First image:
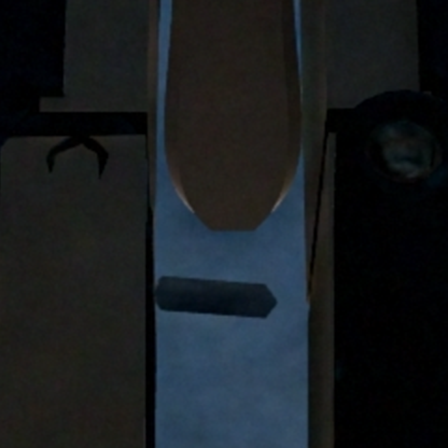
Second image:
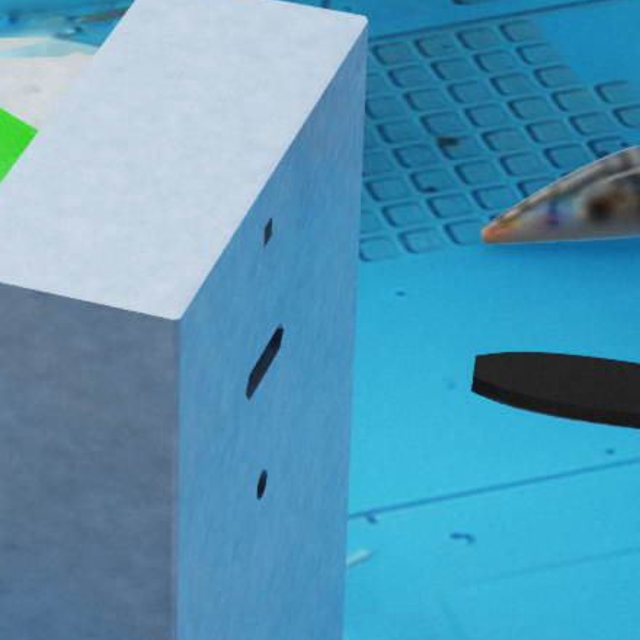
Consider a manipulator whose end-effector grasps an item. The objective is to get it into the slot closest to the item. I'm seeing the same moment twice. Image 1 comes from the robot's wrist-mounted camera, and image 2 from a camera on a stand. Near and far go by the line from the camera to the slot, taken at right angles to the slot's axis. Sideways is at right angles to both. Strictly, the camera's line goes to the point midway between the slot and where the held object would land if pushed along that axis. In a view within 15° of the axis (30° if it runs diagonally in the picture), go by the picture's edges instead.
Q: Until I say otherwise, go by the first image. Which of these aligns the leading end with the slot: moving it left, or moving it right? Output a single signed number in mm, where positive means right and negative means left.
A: +1.9
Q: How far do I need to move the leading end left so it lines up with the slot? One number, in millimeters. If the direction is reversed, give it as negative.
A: -1.9
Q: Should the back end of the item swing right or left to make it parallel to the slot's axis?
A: right
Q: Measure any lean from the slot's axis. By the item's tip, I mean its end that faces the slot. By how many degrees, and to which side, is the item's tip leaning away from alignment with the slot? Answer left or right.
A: 12.4 degrees, right
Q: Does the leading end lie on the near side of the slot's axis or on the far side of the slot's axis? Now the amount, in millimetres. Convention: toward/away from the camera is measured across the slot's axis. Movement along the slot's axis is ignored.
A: 3.4 mm to the near side
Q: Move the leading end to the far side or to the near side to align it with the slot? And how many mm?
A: 3.4 mm to the far side
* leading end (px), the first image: (232, 220)
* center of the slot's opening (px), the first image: (213, 297)
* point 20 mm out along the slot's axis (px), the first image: (256, 218)
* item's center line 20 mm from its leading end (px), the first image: (233, 111)
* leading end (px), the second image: (473, 373)
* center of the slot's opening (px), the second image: (264, 361)
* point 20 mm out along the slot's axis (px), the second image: (430, 397)
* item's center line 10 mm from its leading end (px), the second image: (560, 385)
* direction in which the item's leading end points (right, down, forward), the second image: [-0.98, -0.13, 0.15]
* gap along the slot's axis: 24.0 mm
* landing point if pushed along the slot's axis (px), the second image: (274, 330)
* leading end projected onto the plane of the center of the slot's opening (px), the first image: (182, 315)
